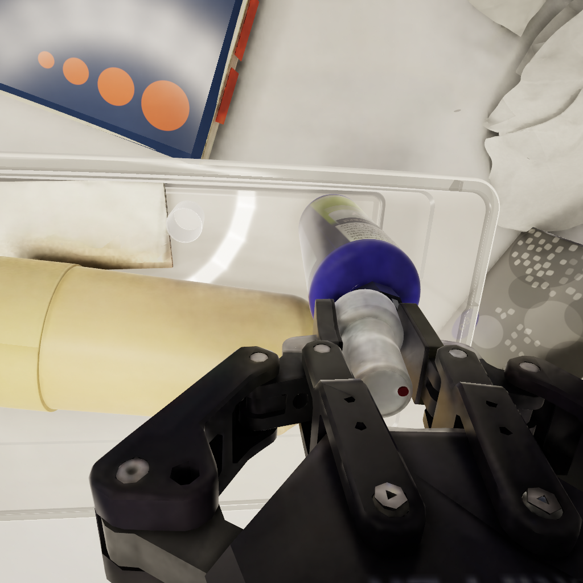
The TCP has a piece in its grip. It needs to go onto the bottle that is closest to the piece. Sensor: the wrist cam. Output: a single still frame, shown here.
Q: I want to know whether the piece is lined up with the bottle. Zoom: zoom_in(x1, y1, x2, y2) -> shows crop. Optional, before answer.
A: zoom_in(260, 240, 450, 430)
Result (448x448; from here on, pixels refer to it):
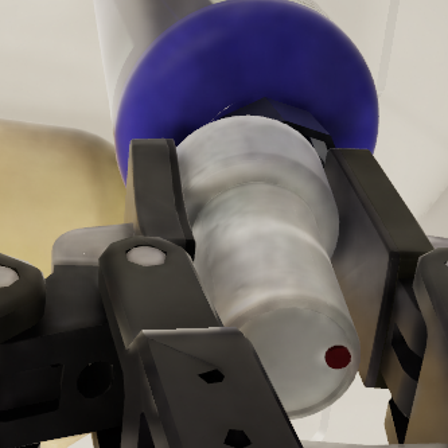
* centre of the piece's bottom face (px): (241, 191)
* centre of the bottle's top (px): (282, 183)
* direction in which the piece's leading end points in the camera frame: [-0.01, -0.39, 0.92]
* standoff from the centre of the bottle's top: 2.1 mm
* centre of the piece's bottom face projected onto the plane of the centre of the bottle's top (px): (238, 186)
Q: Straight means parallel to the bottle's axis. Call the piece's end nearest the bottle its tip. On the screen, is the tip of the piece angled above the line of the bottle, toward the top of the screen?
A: Yes
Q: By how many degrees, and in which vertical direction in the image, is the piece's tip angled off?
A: 2° up
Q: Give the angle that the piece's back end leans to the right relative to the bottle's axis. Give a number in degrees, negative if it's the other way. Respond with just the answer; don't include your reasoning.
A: -6
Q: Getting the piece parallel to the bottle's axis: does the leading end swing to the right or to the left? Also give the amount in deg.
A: left, 6°
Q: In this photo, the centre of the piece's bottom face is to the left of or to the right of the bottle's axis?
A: left
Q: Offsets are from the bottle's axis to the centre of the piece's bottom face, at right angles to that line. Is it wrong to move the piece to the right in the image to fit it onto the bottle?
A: No
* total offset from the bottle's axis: 7.7 mm
